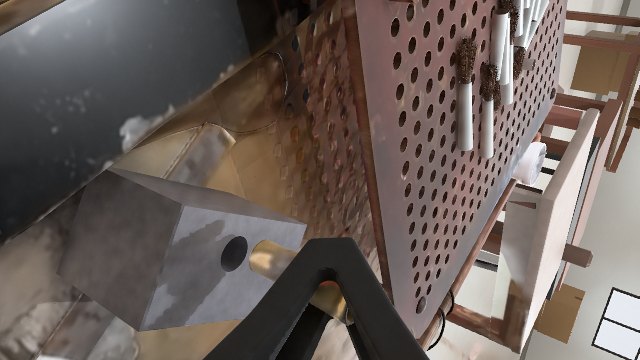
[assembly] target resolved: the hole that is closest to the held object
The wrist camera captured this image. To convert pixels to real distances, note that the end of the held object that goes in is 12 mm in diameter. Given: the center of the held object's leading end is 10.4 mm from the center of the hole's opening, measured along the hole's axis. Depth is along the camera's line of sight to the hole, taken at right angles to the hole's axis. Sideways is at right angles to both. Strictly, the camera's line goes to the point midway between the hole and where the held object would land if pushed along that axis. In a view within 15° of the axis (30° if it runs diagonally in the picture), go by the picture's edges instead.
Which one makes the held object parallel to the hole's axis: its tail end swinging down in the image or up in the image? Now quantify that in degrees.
1° up
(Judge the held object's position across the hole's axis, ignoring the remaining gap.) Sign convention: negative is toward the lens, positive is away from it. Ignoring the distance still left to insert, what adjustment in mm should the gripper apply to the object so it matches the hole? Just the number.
1.7
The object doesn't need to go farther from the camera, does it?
Yes, it does.
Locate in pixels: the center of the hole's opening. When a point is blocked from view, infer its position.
(234, 254)
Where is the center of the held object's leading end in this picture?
(259, 254)
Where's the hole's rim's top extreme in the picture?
(243, 236)
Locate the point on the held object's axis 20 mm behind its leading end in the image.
(308, 279)
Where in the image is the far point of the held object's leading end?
(267, 259)
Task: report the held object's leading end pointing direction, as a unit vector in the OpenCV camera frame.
[-0.81, -0.30, 0.51]
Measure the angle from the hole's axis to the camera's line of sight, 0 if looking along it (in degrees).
53
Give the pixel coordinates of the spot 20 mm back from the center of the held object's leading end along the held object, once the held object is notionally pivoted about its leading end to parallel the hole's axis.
(308, 278)
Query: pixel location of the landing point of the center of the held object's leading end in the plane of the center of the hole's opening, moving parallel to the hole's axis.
(236, 243)
